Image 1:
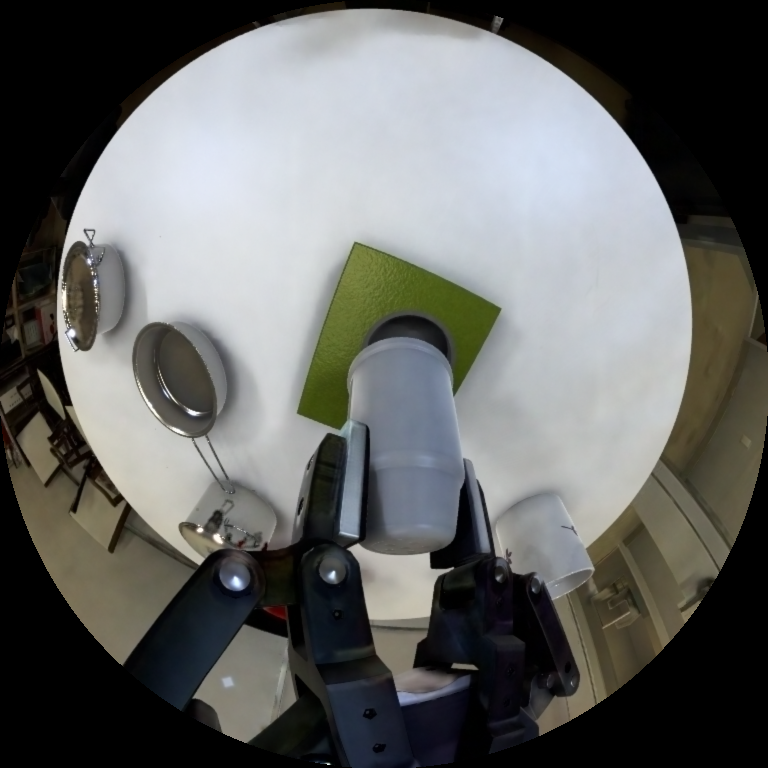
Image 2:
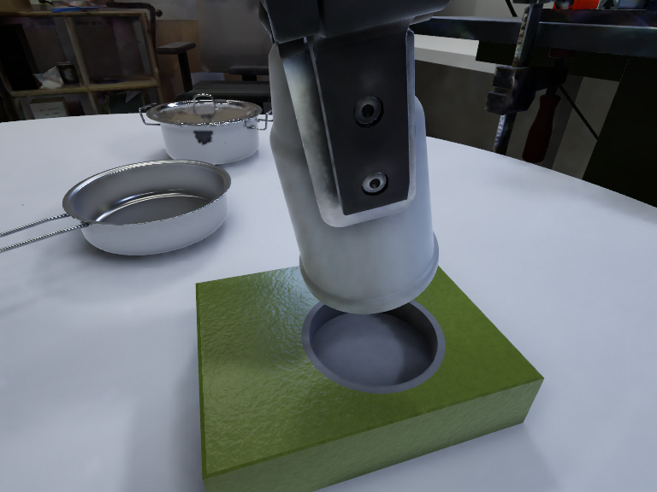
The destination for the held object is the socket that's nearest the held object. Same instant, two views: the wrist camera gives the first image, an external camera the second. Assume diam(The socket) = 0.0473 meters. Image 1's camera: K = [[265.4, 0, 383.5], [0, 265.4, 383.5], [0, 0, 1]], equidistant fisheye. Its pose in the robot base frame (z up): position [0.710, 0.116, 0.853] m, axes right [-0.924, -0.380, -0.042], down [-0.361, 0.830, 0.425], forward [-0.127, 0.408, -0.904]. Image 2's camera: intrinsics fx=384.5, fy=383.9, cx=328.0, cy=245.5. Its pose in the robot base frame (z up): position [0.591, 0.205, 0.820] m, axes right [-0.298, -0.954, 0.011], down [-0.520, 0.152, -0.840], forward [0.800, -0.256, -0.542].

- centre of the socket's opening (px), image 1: [408, 357]
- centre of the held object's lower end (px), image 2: [368, 259]
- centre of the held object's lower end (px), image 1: [400, 380]
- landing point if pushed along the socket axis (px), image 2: [362, 324]
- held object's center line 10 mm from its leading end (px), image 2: [364, 238]
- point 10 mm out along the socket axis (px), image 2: [374, 312]
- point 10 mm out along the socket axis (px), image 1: [409, 364]

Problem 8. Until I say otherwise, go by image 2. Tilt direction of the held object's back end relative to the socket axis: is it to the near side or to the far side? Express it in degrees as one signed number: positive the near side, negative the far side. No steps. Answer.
13

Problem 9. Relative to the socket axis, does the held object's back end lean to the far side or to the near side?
near side

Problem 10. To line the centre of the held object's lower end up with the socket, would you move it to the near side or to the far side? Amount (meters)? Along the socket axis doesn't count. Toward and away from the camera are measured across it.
near side, 0.0035 m
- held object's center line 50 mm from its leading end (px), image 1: [404, 483]
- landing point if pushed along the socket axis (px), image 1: [399, 357]
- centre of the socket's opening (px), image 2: [372, 332]

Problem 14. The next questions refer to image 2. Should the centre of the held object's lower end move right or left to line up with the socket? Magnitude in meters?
right, 0.0038 m

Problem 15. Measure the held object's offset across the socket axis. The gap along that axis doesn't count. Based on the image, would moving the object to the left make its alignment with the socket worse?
Yes

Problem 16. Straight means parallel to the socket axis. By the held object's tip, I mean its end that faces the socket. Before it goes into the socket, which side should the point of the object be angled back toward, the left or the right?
It should be angled back toward the left.

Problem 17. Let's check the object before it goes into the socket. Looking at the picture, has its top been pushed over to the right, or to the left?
Left

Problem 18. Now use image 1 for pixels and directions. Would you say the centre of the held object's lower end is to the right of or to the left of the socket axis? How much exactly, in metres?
left, 0.0051 m
